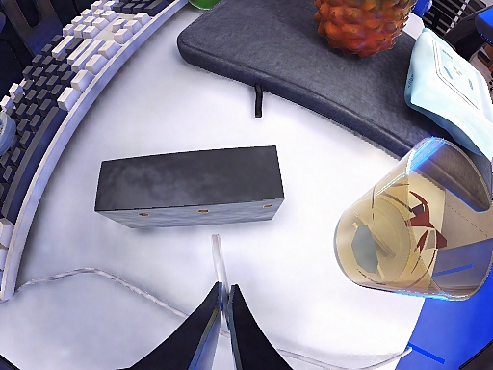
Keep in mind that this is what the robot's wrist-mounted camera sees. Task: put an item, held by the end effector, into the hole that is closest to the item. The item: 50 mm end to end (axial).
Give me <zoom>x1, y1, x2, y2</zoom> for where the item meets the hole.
<zoom>160, 180, 270, 290</zoom>
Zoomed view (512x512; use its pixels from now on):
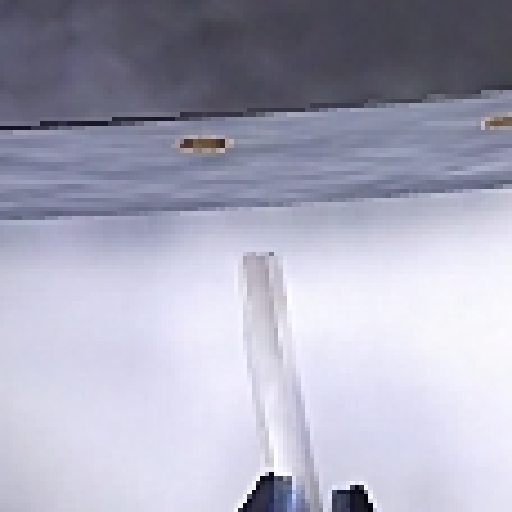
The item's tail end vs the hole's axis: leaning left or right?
Right
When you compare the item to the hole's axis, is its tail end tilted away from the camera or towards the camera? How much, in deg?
Towards, 10°
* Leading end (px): (256, 259)
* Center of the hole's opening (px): (202, 144)
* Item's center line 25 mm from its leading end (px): (291, 475)
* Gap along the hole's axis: 14.1 mm
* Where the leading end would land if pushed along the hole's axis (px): (249, 140)
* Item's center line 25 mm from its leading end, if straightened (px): (271, 478)
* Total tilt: 11°
